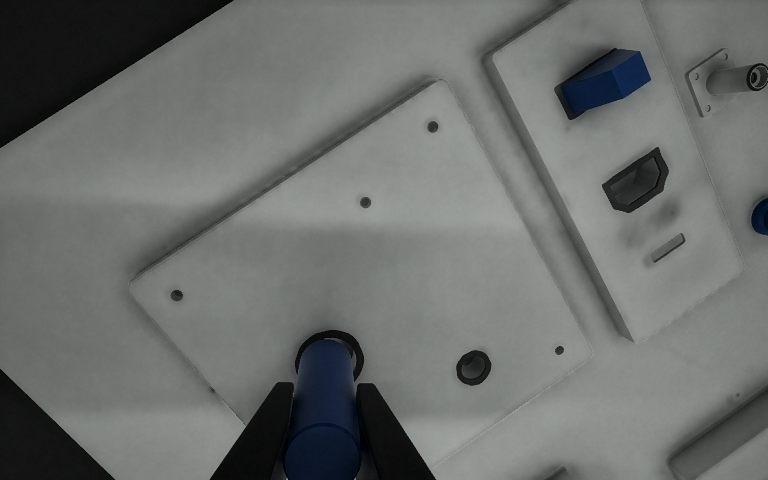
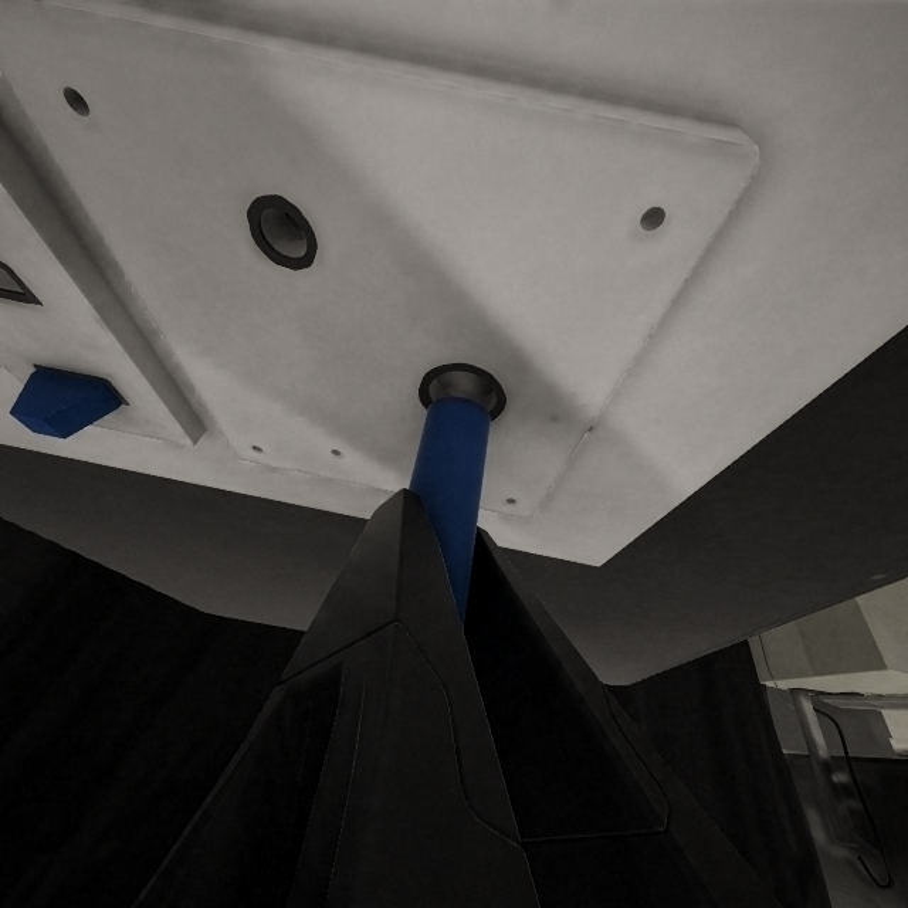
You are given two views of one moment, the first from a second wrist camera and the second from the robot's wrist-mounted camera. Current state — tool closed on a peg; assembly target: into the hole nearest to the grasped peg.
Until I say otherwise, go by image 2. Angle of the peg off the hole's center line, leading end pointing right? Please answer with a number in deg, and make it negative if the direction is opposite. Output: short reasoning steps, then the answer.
Leading end at (459, 415)
30 mm back along its center line: (437, 529)
If it were straight, that would be at (435, 523)
The difference has a component of 3.4 px right
At about 4.85 px/mm, that's 3.4 / 4.85 = 0.7 mm
Its rear end leans asin(0.7 / 30) = 1° that way, so its leading end points left
Final answer: -1
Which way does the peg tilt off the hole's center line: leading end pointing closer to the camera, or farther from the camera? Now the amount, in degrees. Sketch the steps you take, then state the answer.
Leading end at (459, 415)
30 mm back along its center line: (437, 529)
If it were straight, that would be at (435, 523)
The difference has a component of 6.3 px farther from the camera
At about 2.08 px/mm, that's 6.3 / 2.08 = 3.0 mm
Its rear end leans asin(3.0 / 30) = 6° that way, so its leading end points closer to the camera
Final answer: closer, 6°
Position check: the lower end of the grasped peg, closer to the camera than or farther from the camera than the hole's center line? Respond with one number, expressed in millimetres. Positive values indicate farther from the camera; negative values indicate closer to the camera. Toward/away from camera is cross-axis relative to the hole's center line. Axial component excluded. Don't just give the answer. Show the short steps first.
Image 2: leading end at (459, 415), hole at (462, 397)
Image 1: leading end at (326, 363), hole at (329, 362)
Let g be the gap along the axis, d the offset away from image 2's camera, and s the offset to the right in image 2
s ≈ 0.2 mm
In image 2 it looks 4.5 mm out along the axis: 0.71 g + 0.7 d = 4.5
In image 1 it looks 0.0 mm out along the axis: 0.46 g - 0.81 d + 0.37 s = 0.0
Solving: g = 4.0 mm, d = 2.4 mm
Final answer: +2.4
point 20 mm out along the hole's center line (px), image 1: (335, 396)
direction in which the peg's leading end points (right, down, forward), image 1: [-0.11, -0.13, 0.98]
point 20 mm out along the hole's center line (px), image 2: (448, 461)
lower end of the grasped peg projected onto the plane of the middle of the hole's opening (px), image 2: (461, 404)
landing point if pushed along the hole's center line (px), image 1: (325, 357)
